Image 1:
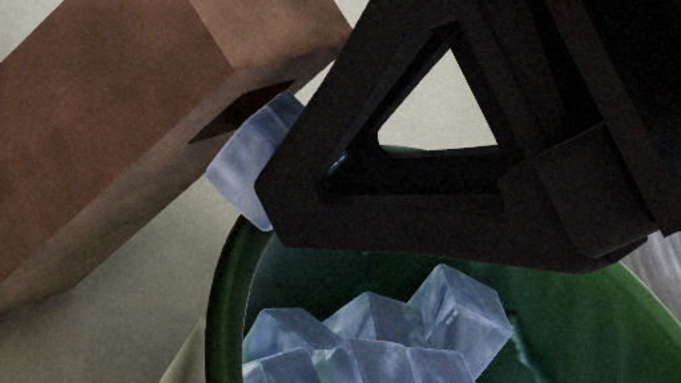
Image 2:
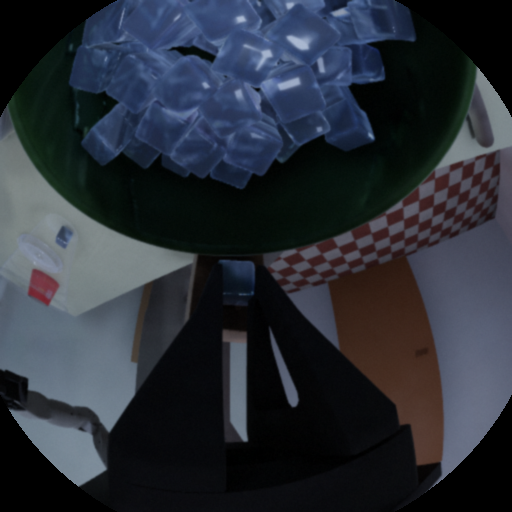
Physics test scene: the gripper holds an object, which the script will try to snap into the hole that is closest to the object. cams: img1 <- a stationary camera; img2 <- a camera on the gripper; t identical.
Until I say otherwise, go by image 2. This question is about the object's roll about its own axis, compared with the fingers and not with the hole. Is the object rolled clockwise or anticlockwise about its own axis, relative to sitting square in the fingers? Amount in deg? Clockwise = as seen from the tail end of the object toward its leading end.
anticlockwise, 3°
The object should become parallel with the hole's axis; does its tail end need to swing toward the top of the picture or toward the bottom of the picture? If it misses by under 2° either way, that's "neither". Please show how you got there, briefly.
Leading end at x=232, y=289
10 mm back along its center line: x=234, y=282
If it were straight, that would be at x=239, y=281
The difference has a component of 1.9 px toward the bottom of the picture
At about 1.83 px/mm, that's 1.9 / 1.83 = 1.0 mm
Its tail end leans asin(1.0 / 10) = 6° that way, so its leading end points toward the top of the picture
Final answer: up
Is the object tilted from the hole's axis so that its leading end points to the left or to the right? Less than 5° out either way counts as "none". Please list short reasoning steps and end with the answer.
Leading end at x=232, y=289
10 mm back along its center line: x=234, y=282
If it were straight, that would be at x=239, y=281
The difference has a component of 4.6 px to the left
At about 1.99 px/mm, that's 4.6 / 1.99 = 2.3 mm
Its tail end leans asin(2.3 / 10) = 13° that way, so its leading end points to the right
Final answer: right
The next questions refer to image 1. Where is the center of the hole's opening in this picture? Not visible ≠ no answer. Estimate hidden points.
x=241, y=111
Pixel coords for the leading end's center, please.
x=242, y=129
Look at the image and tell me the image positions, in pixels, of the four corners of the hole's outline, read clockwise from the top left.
x=183, y=146, x=242, y=93, x=300, y=77, x=241, y=129
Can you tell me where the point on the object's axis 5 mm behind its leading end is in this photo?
x=260, y=147
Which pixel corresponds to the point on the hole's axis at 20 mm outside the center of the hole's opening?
x=295, y=195
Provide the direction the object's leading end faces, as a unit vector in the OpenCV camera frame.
[-0.71, -0.70, 0.03]
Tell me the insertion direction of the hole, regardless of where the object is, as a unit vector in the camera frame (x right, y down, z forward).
[-0.53, -0.83, 0.17]
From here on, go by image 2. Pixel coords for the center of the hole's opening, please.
x=225, y=291
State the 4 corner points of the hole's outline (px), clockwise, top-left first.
x=209, y=272, x=242, y=278, x=242, y=310, x=205, y=304
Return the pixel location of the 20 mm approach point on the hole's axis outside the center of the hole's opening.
x=237, y=274
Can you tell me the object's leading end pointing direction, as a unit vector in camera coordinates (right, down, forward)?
[-0.18, 0.48, 0.86]
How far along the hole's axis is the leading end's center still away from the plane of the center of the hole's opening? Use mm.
3.6 mm
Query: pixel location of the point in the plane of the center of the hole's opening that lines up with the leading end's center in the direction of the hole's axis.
x=230, y=292
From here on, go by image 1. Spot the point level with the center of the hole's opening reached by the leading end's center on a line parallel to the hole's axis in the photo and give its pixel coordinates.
x=232, y=114
